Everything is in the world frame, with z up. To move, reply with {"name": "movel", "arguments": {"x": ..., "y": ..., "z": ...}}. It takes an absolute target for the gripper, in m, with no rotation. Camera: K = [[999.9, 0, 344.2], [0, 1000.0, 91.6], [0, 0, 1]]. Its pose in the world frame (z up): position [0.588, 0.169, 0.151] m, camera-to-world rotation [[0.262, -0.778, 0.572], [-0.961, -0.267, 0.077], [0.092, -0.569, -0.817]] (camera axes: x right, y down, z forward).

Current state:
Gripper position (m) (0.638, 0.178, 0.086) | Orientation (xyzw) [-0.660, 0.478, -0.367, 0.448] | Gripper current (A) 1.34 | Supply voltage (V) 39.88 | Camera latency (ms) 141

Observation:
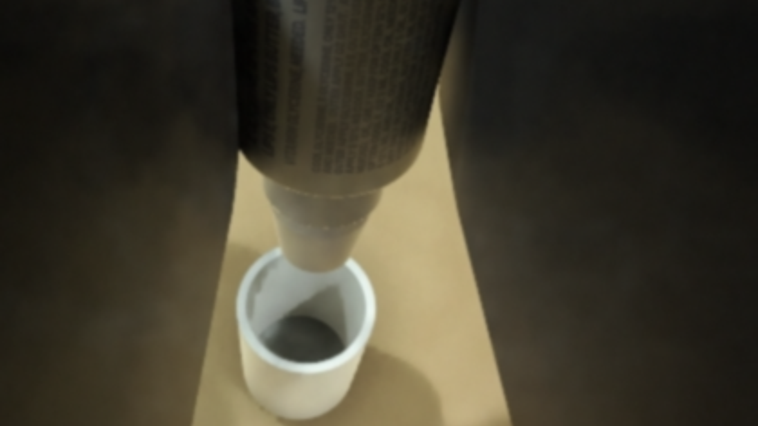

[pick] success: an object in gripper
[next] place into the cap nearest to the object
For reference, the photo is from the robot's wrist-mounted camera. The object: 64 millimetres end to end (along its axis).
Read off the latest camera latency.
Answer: 141 ms
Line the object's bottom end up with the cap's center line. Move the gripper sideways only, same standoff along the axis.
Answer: {"name": "movel", "arguments": {"x": 0.640, "y": 0.178, "z": 0.086}}
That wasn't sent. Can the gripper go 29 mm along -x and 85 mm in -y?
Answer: {"name": "movel", "arguments": {"x": 0.609, "y": 0.093, "z": 0.086}}
